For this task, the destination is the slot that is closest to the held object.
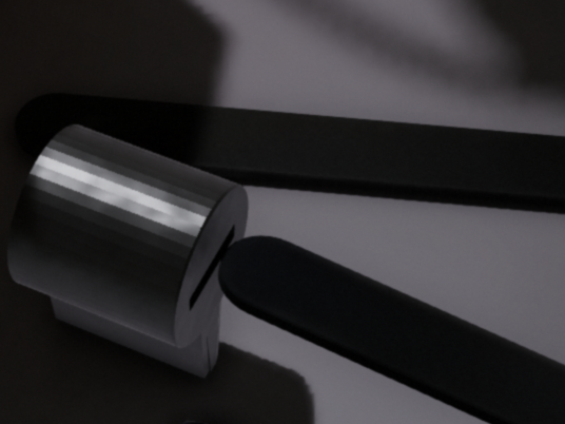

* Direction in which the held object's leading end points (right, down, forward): [-0.90, -0.41, 0.17]
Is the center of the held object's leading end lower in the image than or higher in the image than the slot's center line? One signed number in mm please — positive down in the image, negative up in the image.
-3.1
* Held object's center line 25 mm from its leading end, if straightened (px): [328, 296]
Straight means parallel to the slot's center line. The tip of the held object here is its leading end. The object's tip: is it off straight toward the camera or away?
Toward, by 6.6°.
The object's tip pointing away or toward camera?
toward
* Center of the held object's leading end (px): [223, 256]
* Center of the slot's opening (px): [212, 267]
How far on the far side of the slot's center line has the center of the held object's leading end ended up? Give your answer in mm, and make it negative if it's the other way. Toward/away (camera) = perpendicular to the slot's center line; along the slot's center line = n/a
-8.1
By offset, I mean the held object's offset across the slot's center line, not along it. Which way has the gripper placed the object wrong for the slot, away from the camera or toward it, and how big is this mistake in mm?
Toward the camera, 8.1 mm.
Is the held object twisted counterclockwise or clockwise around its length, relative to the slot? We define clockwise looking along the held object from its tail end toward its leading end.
Clockwise
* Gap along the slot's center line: 3.6 mm
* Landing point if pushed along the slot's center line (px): [208, 250]
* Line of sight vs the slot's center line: 75.0°
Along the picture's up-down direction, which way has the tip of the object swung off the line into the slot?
Upward
